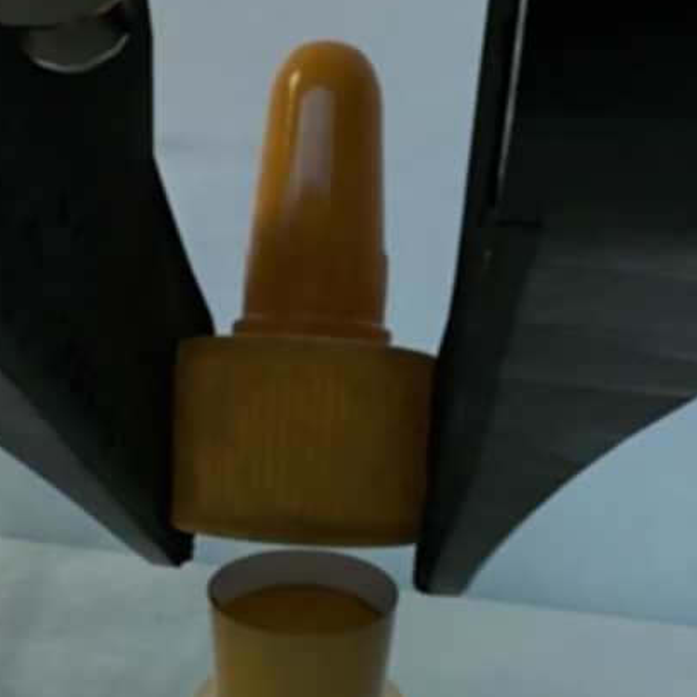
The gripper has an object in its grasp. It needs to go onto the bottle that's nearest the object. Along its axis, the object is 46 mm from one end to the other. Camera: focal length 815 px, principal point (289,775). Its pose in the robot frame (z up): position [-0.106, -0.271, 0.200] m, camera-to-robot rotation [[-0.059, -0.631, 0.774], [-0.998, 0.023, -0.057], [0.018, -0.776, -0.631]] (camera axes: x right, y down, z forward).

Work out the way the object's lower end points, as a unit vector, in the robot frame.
[-0.28, 0.06, -0.96]
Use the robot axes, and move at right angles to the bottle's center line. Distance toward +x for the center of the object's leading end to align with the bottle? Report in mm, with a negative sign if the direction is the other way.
3
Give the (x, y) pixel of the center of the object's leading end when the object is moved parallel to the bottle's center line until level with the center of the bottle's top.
(297,599)
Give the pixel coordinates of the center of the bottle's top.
(302,588)
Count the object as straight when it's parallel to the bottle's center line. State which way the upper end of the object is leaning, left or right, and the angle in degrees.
Right, 2.1 degrees
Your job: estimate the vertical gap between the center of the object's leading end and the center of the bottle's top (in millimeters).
9
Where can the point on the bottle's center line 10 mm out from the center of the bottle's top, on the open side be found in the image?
(305,514)
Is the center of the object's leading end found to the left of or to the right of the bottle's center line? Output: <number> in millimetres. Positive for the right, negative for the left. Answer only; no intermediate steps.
-1
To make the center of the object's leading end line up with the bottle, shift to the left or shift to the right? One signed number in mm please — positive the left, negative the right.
-1
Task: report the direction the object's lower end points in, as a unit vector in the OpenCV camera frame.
[-0.06, 0.92, 0.39]
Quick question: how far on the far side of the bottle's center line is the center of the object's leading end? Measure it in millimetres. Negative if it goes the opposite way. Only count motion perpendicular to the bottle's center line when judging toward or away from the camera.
-3
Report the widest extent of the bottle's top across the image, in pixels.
193
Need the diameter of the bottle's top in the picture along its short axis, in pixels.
87
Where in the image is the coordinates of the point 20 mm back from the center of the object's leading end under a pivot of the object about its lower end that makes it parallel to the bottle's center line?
(304,347)
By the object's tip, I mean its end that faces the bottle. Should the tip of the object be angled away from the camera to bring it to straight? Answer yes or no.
yes
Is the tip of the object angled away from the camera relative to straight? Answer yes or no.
no
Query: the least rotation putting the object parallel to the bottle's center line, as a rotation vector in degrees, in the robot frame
[-3, -16, 0]
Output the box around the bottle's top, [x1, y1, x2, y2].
[206, 548, 399, 636]
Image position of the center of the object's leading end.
(299,530)
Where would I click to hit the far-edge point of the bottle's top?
(303,548)
